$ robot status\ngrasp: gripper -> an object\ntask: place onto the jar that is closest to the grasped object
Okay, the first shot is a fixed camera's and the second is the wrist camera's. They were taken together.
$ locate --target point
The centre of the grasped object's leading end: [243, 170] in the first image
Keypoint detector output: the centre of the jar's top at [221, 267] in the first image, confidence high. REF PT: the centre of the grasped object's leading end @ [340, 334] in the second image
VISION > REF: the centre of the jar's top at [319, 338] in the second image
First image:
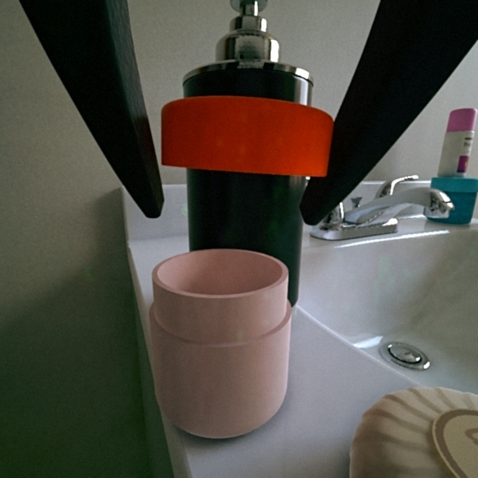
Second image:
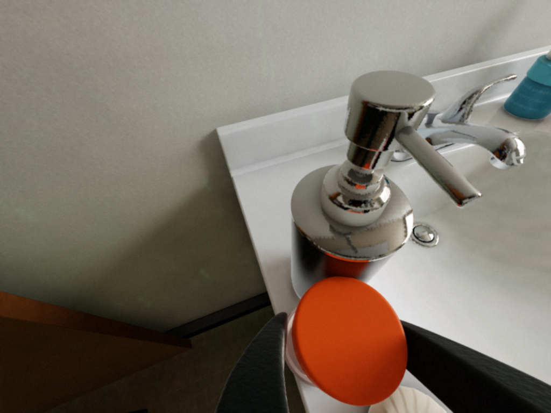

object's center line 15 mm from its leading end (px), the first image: [246, 124]
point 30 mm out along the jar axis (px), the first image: [220, 187]
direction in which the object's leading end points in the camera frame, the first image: [-0.07, 0.97, 0.25]
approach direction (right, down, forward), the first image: [-0.01, 0.97, 0.25]
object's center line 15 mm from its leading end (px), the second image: [348, 331]
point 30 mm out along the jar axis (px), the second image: [324, 333]
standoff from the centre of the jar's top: 36 mm
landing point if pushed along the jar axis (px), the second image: [331, 340]
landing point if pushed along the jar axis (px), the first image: [242, 268]
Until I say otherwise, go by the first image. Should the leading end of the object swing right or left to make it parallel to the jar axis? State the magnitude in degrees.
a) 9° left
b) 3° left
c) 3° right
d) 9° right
c
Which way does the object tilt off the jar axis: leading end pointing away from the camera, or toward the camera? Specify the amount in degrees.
0°
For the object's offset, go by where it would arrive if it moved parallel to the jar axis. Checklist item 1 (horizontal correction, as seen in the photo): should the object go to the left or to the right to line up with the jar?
Left
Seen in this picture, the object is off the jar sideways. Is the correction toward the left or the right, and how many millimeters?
Toward the left, 8 mm
